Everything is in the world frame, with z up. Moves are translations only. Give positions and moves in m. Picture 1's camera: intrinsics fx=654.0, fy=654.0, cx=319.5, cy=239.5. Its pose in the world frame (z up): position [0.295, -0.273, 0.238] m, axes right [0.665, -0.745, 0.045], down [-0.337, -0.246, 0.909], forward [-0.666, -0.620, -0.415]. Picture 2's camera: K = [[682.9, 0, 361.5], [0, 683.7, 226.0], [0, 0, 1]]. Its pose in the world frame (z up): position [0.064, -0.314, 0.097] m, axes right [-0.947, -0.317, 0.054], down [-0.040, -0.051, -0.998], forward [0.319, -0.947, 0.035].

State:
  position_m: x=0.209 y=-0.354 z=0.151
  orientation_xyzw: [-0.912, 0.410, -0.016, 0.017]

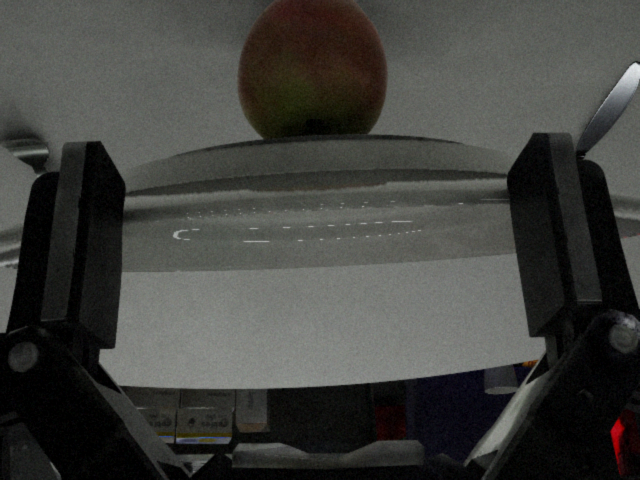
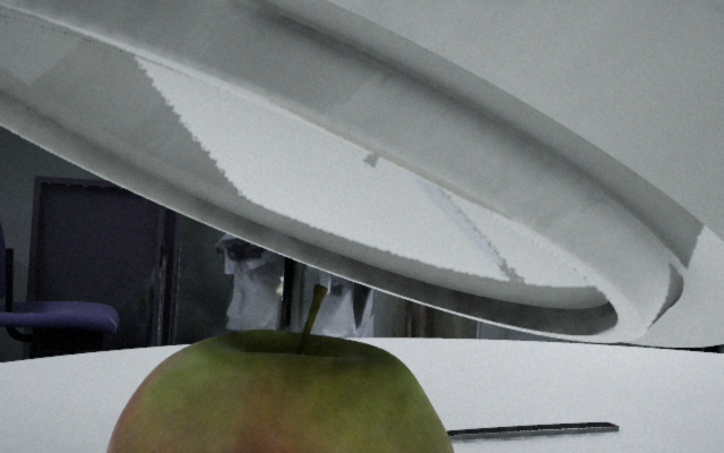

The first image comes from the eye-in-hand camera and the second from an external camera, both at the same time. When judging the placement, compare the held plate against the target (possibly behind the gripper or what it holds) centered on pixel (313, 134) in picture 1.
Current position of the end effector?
x=0.209 y=-0.354 z=0.151
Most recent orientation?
[-0.912, 0.410, -0.016, 0.017]
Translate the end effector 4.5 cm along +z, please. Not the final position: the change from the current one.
x=0.000 y=0.000 z=0.045
